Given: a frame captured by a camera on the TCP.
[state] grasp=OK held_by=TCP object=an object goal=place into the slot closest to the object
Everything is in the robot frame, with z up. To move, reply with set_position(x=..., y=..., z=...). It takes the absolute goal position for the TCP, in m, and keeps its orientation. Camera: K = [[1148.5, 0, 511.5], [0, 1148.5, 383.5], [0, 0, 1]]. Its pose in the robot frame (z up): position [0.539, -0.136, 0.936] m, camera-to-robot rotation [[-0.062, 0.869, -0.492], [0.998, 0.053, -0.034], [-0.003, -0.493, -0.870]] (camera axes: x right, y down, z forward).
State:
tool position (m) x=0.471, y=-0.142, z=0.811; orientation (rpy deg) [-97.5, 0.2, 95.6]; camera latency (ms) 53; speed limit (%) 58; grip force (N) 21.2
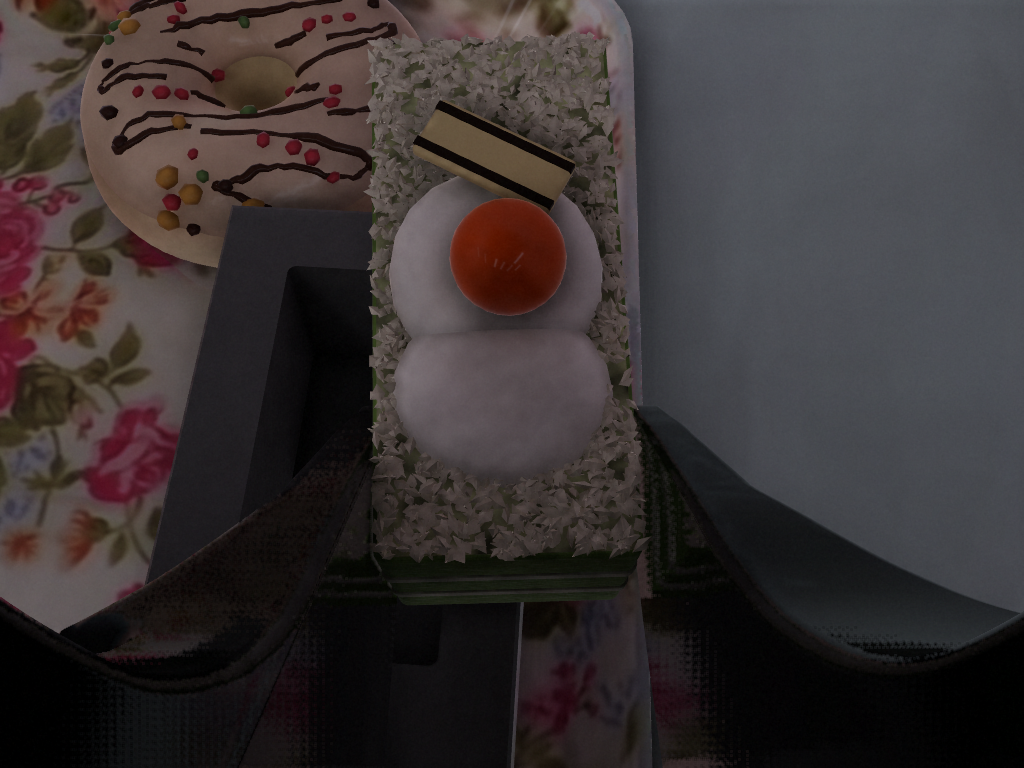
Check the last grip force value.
21.2 N

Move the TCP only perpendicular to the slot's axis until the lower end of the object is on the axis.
set_position(x=0.473, y=-0.164, z=0.811)
